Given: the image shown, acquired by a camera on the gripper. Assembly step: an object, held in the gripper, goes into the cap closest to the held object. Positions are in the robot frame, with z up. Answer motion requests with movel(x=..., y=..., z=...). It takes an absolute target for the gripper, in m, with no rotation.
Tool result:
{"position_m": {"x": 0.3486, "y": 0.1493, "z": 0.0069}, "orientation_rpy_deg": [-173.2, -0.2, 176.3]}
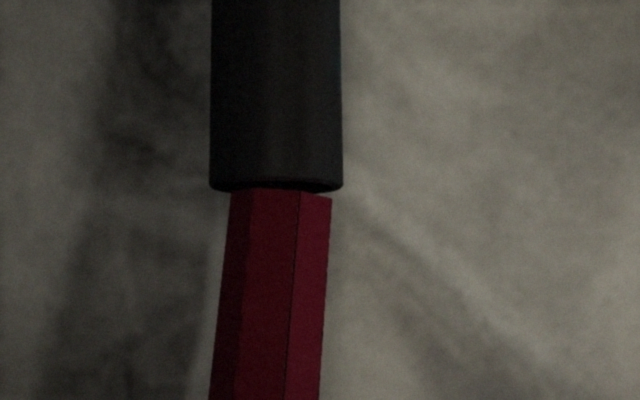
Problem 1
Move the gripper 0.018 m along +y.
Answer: movel(x=0.3486, y=0.1673, z=0.0069)
